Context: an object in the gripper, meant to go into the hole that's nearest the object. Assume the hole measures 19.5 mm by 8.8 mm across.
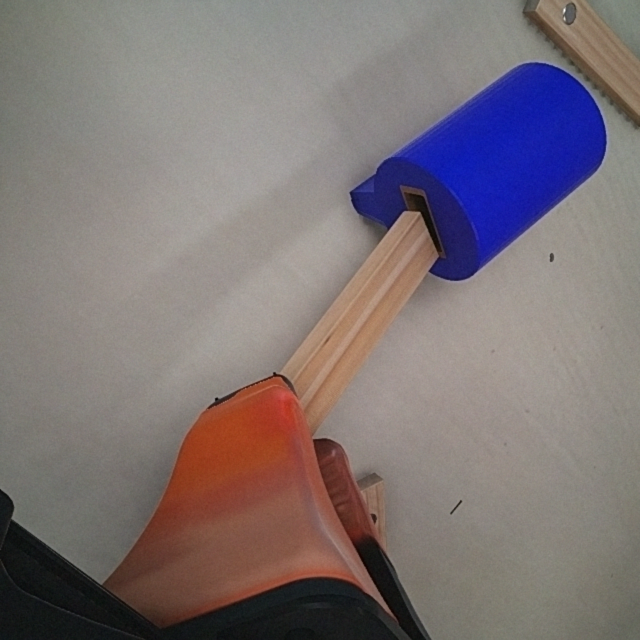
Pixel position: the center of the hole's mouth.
(423, 222)

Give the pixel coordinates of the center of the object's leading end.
(422, 233)

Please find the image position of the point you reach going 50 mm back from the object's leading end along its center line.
(329, 359)

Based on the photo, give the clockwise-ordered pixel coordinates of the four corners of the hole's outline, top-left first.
(403, 191), (423, 196), (442, 252), (422, 246)

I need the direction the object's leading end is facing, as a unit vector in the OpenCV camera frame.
[0.55, -0.72, 0.43]

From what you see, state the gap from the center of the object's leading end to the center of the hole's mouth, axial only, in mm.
1.6 mm

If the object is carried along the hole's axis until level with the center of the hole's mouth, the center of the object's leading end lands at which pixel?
(425, 230)

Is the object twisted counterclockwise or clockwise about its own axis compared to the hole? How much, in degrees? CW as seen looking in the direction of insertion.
clockwise, 1°

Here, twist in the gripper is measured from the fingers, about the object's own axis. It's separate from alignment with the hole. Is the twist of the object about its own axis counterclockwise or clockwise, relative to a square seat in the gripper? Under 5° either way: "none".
none

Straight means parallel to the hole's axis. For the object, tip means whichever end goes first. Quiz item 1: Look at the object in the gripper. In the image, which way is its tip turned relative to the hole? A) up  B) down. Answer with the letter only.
A

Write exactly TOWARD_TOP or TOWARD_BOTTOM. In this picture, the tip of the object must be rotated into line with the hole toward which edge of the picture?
TOWARD_BOTTOM

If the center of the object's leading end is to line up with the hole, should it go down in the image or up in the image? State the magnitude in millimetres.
up, 2.4 mm

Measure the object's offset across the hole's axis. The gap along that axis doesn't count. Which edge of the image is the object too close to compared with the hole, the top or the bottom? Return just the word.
bottom

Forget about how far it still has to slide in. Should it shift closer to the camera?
Yes

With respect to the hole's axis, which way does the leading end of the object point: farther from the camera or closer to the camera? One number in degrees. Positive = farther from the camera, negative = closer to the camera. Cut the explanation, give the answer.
8
